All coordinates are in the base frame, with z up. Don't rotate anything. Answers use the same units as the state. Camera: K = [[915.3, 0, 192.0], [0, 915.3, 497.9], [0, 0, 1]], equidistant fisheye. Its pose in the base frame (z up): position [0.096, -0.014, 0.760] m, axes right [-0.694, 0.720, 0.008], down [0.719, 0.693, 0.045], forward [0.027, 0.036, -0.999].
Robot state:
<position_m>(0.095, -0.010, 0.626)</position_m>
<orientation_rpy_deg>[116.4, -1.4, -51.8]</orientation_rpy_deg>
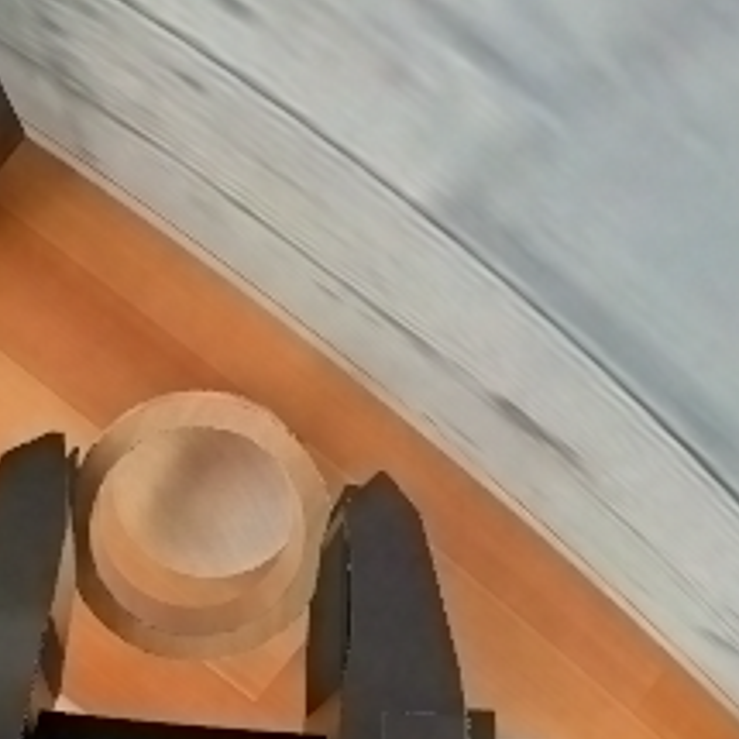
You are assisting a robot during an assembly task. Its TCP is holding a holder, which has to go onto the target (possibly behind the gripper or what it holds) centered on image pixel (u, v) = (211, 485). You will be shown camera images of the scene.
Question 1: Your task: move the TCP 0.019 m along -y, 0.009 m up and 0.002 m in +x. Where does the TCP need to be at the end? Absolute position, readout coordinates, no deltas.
(0.097, -0.029, 0.635)
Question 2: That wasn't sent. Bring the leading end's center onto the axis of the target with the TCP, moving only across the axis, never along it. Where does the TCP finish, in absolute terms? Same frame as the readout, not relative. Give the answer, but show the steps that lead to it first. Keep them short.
Now at (0.095, -0.010, 0.626)
Move by (-0.005, 0.000, 0.000)
x: 0.095 - 0.005 = 0.090
y: -0.010 + 0.000 = -0.010
z: 0.626 + 0.000 = 0.626
Answer: (0.090, -0.010, 0.626)
